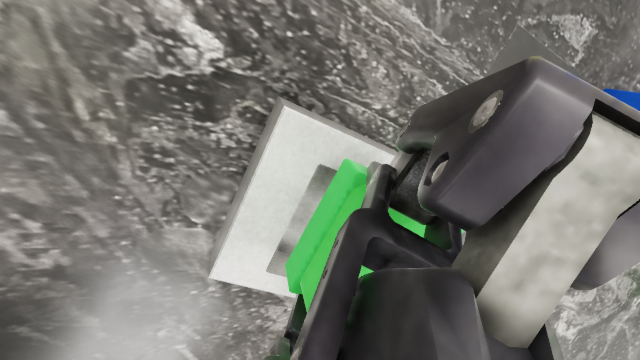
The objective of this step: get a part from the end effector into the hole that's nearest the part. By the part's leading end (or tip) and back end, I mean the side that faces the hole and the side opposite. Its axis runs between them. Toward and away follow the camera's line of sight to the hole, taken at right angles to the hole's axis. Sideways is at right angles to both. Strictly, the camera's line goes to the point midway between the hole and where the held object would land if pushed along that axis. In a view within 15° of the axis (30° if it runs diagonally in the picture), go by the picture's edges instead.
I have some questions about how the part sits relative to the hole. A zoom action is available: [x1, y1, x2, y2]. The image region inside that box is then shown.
[200, 110, 440, 350]
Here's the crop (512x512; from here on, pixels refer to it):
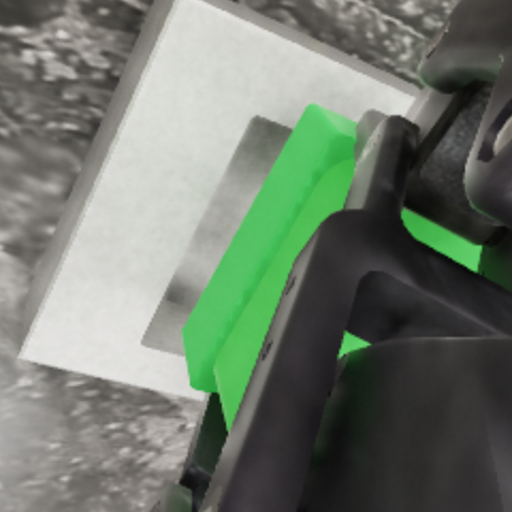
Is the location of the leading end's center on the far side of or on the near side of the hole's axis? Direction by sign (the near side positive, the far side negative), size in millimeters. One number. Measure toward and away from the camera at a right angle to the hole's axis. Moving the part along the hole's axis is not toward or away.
+2
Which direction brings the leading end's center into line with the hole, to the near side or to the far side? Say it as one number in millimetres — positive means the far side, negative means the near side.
+2
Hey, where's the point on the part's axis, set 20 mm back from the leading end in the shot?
(326, 295)
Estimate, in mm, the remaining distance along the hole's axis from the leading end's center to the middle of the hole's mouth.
7 mm
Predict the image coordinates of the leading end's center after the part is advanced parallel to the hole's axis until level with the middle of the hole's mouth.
(291, 229)
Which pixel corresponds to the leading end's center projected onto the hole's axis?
(261, 272)
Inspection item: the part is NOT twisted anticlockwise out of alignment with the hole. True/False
True
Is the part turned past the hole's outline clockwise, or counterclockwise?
clockwise
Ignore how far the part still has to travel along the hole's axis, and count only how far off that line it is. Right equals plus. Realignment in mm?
-10 mm
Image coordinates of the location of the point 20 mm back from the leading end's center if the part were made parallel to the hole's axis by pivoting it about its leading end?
(325, 295)
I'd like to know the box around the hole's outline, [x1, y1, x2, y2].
[138, 113, 376, 375]
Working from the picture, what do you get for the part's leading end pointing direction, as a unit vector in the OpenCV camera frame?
[-0.21, -0.39, 0.90]
